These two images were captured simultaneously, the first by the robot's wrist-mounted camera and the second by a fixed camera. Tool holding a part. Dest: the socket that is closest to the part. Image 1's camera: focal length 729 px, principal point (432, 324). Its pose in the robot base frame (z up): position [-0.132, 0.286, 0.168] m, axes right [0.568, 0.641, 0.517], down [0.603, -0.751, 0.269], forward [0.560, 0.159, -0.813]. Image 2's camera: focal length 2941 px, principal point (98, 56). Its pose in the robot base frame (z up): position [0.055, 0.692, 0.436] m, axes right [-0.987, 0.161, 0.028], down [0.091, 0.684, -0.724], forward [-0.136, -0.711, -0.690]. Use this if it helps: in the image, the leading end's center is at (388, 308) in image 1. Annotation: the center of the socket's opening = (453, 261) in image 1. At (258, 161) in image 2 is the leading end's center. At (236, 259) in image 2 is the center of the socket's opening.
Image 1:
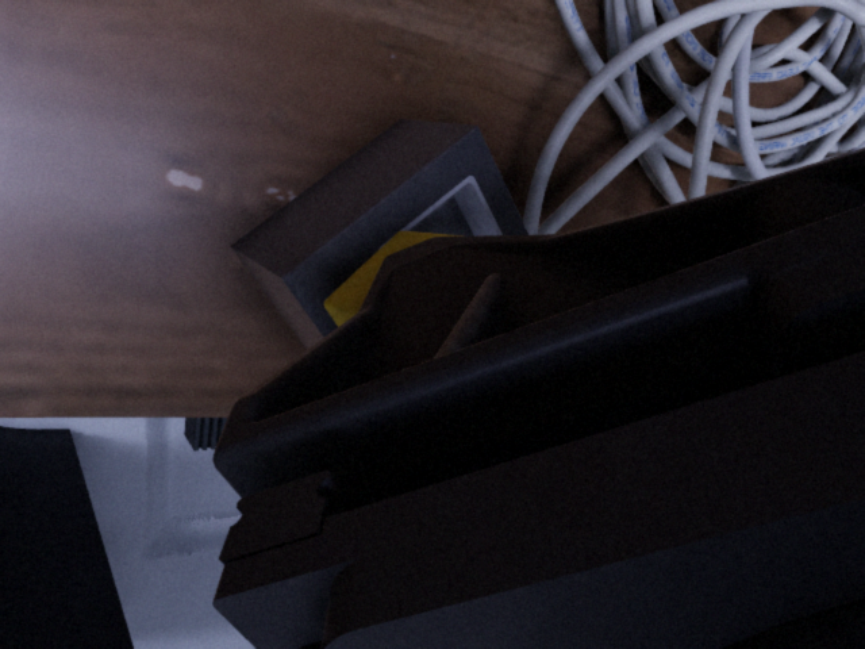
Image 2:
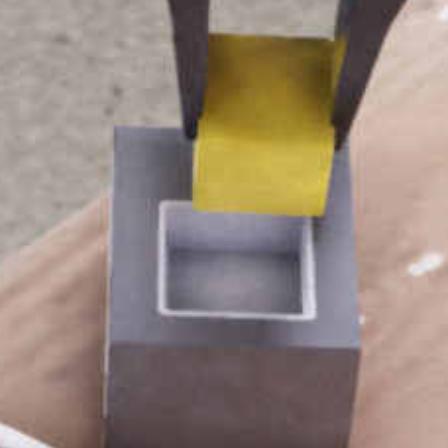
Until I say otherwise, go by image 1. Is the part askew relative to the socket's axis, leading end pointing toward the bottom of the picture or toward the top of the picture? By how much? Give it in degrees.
Down, 9 deg
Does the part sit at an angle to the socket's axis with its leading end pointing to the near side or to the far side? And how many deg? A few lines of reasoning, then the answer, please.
If it were straight, the part would be seen about 32° from end-on
It's seen about 38° from end-on
Its back end leans 38 - 32 = 6° to the far side, so its leading end points to the near side
So: Near side, 6 deg
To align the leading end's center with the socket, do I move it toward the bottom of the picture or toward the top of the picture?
Up
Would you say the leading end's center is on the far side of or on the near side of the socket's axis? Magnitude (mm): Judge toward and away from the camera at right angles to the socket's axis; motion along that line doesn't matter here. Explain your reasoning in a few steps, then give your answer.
Image 1: leading end at (388, 308), socket at (453, 261)
Image 2: leading end at (258, 161), socket at (236, 259)
Let g be the gap along the axis, d the offset away from image 1's camera, and s the offset downward in image 1
s ≈ 15.8 mm
In image 1 it looks -9.7 mm out along the axis: 0.57 g + 0.82 d - 0.07 s = -9.7
In image 2 it looks 19.1 mm out along the axis: 0.68 g - 0.42 d + 0.6 s = 19.1
Solving: g = 5.4 mm, d = -14.2 mm
So: Near side, 14.2 mm
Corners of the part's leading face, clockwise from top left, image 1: (319, 302), (399, 228), (448, 313), (377, 387)
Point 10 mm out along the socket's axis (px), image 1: (477, 270)
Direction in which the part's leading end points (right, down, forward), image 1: [-0.64, -0.15, 0.75]
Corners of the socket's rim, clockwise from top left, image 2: (165, 204), (305, 209), (309, 315), (164, 310)
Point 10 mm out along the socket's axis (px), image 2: (239, 222)
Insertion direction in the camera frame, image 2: [-0.03, 0.72, 0.69]
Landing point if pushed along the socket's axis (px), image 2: (256, 180)
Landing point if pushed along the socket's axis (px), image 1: (377, 302)
